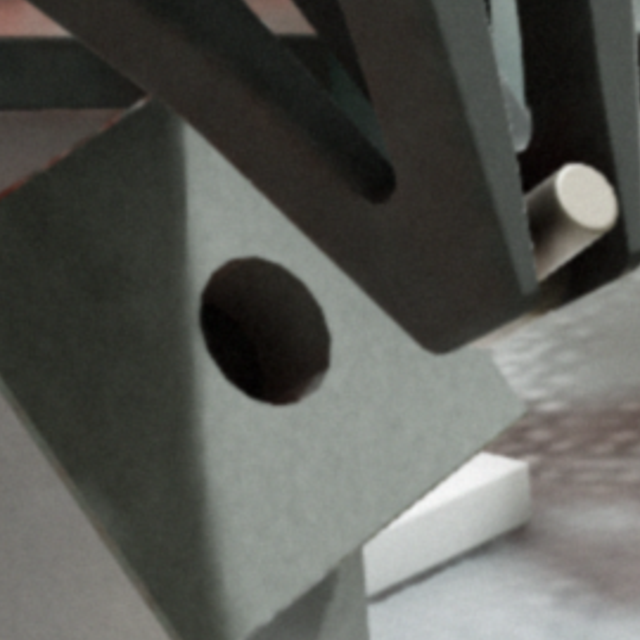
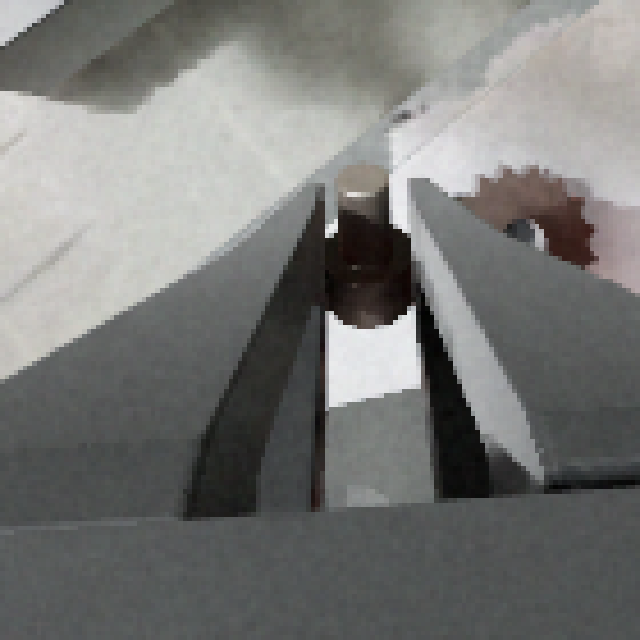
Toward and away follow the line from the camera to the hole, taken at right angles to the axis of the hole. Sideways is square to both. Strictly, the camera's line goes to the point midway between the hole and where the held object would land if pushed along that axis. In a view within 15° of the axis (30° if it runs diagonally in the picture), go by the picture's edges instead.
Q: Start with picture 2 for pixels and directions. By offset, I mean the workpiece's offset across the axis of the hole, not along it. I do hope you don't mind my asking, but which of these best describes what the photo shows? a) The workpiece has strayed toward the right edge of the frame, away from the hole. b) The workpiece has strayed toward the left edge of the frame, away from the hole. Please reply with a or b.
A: a

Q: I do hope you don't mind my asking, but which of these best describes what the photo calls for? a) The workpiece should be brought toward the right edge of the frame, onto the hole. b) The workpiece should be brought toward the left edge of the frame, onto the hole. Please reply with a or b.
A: b

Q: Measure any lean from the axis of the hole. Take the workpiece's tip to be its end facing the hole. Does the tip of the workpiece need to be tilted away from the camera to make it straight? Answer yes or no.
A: no

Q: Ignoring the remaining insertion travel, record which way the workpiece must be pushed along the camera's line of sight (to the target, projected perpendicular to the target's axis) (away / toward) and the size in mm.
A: Toward, 7 mm

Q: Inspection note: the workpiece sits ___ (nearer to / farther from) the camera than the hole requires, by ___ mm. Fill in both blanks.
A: Farther from, 7 mm
